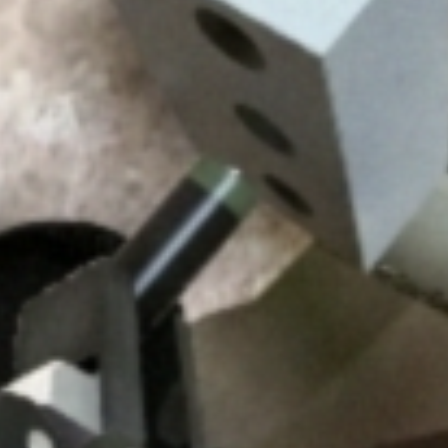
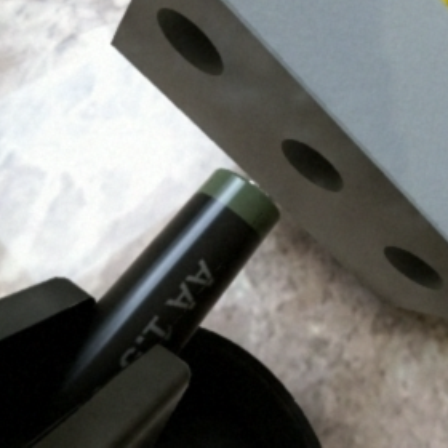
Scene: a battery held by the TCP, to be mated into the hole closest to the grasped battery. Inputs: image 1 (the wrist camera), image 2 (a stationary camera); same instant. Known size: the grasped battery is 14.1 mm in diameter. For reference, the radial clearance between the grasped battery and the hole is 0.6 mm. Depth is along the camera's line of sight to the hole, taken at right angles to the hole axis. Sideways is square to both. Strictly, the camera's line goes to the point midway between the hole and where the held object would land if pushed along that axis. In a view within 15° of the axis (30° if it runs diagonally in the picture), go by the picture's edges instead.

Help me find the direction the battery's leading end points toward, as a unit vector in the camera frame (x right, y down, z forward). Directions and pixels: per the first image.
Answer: [0.64, -0.77, 0.03]
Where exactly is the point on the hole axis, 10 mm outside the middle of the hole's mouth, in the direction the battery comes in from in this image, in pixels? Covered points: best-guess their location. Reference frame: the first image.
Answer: (232, 167)
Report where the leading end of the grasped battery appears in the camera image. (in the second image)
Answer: (253, 188)
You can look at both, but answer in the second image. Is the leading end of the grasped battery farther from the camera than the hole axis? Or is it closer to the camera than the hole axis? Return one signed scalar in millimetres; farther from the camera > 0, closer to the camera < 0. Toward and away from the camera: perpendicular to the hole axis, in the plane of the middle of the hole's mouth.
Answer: -5.9
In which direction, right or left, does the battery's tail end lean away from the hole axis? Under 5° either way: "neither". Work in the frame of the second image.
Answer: neither
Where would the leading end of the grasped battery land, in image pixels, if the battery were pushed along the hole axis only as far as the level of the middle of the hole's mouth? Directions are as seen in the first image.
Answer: (274, 123)
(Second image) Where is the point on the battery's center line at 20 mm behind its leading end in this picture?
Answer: (171, 287)
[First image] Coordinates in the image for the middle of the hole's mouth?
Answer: (264, 130)
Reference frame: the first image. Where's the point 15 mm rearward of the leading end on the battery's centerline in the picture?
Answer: (182, 234)
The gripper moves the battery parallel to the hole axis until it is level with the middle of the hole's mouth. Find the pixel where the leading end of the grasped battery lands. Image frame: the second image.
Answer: (296, 138)
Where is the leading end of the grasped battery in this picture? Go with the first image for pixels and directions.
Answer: (234, 172)
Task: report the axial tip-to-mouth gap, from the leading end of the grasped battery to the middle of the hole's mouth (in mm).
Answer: 12.3
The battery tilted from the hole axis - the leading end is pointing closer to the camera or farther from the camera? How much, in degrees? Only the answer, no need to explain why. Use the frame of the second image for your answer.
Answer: 1° closer
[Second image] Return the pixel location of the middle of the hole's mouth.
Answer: (311, 166)
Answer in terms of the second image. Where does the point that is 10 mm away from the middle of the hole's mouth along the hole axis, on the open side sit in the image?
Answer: (280, 205)
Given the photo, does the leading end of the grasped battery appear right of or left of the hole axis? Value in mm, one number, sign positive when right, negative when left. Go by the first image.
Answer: +0.8
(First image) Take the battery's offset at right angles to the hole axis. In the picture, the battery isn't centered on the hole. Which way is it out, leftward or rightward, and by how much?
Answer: Rightward, 0.8 mm
